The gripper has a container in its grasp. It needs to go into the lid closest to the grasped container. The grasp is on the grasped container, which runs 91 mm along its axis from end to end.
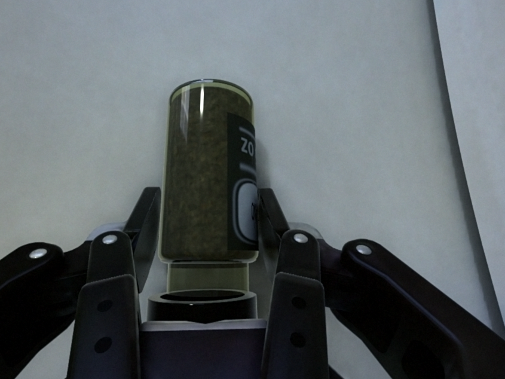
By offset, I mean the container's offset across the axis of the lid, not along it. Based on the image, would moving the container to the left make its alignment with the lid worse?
No
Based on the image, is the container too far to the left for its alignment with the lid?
No
